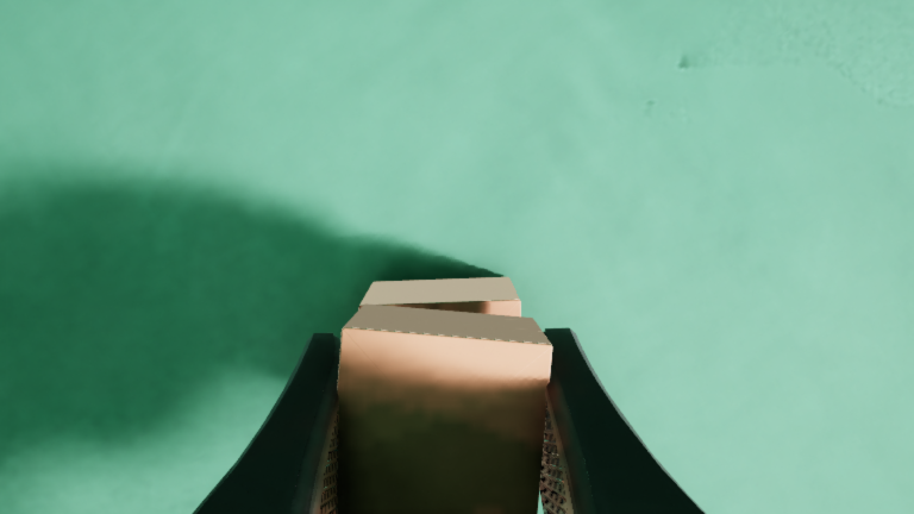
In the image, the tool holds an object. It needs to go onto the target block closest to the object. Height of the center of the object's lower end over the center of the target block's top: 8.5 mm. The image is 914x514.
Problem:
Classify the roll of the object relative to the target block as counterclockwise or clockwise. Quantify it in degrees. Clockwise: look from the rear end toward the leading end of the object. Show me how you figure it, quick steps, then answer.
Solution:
Across its leading end, its midline runs from (357, 384) to (526, 398)
Matched to the target block, that would run from (356, 394) to (527, 388)
So it's rolled about 7° clockwise
Final answer: clockwise, 7°
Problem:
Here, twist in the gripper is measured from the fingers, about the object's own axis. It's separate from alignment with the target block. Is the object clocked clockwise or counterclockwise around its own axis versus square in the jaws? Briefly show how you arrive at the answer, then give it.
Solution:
Across its leading end, its midline runs from (357, 384) to (526, 398)
Square in the fingers, that would run from (356, 393) to (527, 389)
So it's rolled about 6° clockwise
Final answer: clockwise
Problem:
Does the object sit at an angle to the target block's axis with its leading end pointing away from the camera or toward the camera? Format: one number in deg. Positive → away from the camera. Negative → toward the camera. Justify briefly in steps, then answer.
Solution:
If it were straight, the object would be seen about 16° from end-on
It's seen about 13° from end-on
Its rear end leans 16 - 13 = 3° toward the camera, so its leading end points away from the camera
Final answer: 3
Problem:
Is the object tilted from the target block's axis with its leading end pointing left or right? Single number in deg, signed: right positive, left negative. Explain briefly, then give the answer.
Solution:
Leading end at (442, 391)
20 mm back along its center line: (440, 419)
If it were straight, that would be at (441, 427)
The difference has a component of 1.1 px left
At about 6.39 px/mm, that's 1.1 / 6.39 = 0.2 mm
Its rear end leans asin(0.2 / 20) = 1° that way, so its leading end points right
Final answer: 1
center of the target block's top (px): (442, 378)
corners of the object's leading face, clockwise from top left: (363, 303), (534, 317), (519, 479), (350, 465)
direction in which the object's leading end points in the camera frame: [0.00, -0.06, 1.00]
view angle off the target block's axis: 15°
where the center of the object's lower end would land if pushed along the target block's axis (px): (442, 379)
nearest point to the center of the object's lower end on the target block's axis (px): (442, 391)
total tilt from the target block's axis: 4°
